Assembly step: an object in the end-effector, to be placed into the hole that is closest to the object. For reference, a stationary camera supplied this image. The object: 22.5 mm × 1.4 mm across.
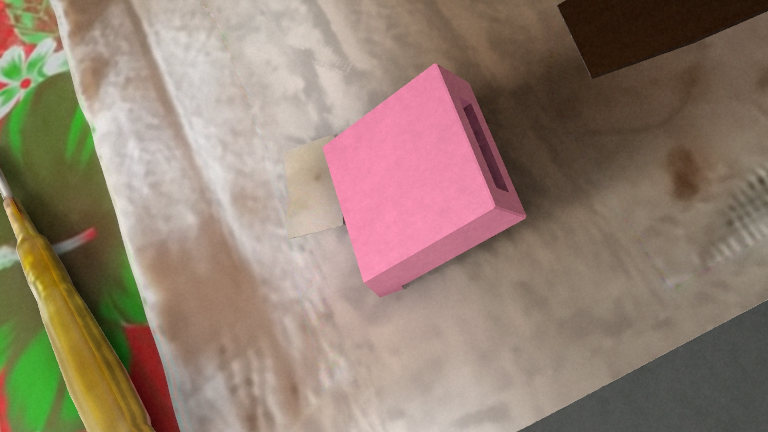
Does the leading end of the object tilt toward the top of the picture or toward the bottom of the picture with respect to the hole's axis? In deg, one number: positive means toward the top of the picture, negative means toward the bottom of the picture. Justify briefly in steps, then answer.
Leading end at (573, 41)
10 mm back along its center line: (620, 20)
If it were straight, that would be at (617, 12)
The difference has a component of 8.4 px toward the bottom of the picture
At about 4.87 px/mm, that's 8.4 / 4.87 = 1.7 mm
Its rear end leans asin(1.7 / 10) = 10° that way, so its leading end points toward the top of the picture
Answer: 10

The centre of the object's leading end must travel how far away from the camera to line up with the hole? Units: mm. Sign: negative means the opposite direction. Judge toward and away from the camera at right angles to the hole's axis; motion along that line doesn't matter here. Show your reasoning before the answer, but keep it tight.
Leading end at (573, 41), hole at (483, 143)
Gap along the axis ≈ 33.3 mm
Pushed straight in, it lands at (449, 125)
Its miss has a component of 18.1 px nearer to the camera
Scale that way ≈ 1.37 px/mm
Offset = 18.1 / 1.37 = 13.2 mm
Answer: 13.2

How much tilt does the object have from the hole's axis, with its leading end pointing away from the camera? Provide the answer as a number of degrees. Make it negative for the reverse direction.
-14

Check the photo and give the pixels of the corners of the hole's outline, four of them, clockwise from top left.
(457, 95), (471, 102), (509, 192), (496, 187)

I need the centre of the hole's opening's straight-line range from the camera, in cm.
16.8 cm

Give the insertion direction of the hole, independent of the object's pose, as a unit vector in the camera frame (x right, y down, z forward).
[-0.74, 0.46, 0.49]

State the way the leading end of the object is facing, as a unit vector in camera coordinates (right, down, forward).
[-0.89, 0.37, 0.25]

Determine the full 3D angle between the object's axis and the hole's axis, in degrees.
17 deg
